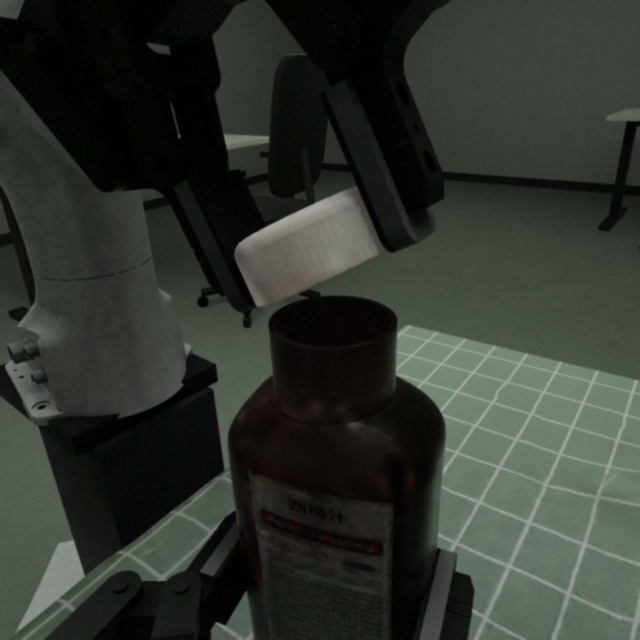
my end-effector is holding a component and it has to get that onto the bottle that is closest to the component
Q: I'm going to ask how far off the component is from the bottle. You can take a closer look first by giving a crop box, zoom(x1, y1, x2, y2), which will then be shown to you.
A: zoom(210, 140, 440, 370)
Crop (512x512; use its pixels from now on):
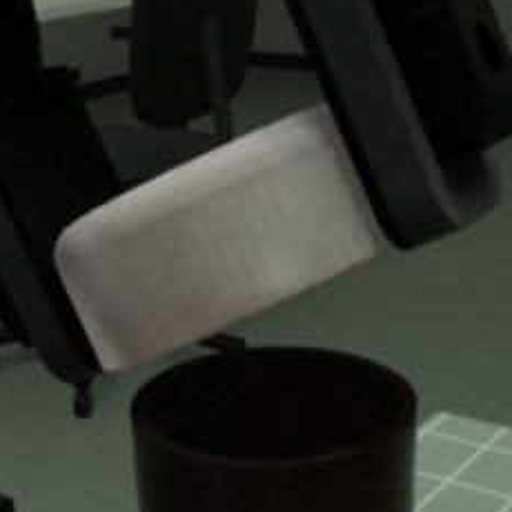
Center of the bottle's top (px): [273, 399]
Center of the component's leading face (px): [268, 295]
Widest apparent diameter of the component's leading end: 362 px
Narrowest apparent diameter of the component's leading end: 26 px
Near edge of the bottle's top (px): [275, 467]
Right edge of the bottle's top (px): [417, 395]
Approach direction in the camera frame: [0.04, 0.91, 0.42]
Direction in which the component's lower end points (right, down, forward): [0.42, 0.90, 0.14]
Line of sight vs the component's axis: 86 degrees
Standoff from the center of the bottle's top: 13 mm
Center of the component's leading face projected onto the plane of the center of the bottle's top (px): [271, 400]

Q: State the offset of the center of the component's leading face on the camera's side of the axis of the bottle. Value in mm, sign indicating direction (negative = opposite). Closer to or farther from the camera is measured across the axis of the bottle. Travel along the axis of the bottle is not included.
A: 0

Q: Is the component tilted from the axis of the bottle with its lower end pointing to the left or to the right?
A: Right

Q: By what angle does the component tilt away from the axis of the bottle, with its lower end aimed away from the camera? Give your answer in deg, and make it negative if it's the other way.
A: -15

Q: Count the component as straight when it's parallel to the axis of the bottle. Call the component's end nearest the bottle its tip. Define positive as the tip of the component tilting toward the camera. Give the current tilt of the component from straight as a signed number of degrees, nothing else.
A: 15
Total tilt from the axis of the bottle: 27 degrees
